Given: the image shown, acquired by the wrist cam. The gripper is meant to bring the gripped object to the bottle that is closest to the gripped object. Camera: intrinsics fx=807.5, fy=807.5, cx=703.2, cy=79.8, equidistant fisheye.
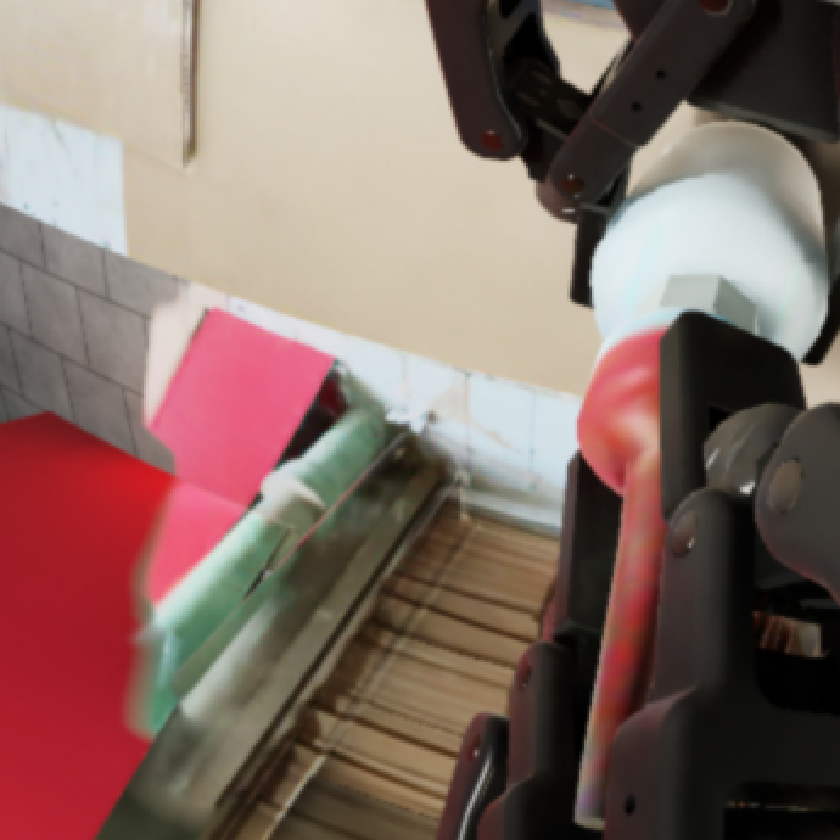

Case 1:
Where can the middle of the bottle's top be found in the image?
(689, 365)

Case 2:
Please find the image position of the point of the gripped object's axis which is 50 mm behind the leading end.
(638, 614)

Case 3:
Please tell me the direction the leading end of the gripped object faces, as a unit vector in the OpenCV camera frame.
[0.09, -0.30, 0.95]

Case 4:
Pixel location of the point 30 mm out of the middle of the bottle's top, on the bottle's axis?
(668, 460)

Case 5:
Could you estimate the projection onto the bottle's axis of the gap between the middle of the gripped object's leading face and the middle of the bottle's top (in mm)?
8.8 mm

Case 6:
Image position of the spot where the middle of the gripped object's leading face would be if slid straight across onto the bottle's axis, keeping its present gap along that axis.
(684, 390)

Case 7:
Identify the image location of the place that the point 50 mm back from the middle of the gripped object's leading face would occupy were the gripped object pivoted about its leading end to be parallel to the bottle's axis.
(632, 578)

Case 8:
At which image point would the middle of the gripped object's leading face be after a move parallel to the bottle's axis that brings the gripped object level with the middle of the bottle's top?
(687, 355)

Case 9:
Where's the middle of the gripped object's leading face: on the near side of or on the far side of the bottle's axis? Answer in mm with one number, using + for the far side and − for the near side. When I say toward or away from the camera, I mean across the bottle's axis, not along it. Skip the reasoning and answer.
-2.0

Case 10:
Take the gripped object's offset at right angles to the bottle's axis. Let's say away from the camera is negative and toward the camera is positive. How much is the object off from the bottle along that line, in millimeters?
+2.0 mm

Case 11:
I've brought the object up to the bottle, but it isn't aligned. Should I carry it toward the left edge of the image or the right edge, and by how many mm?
The right edge, 0.8 mm

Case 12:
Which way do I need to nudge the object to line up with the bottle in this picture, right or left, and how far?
Right, 0.8 mm

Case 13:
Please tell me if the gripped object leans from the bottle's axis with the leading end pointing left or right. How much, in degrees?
Left, 2 degrees

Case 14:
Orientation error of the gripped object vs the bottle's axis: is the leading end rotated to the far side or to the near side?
Near side

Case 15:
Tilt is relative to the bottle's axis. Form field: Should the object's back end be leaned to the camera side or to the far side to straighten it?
The back end should be leaned 8° to the camera side.

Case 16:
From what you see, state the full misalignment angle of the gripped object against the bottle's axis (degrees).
8 degrees
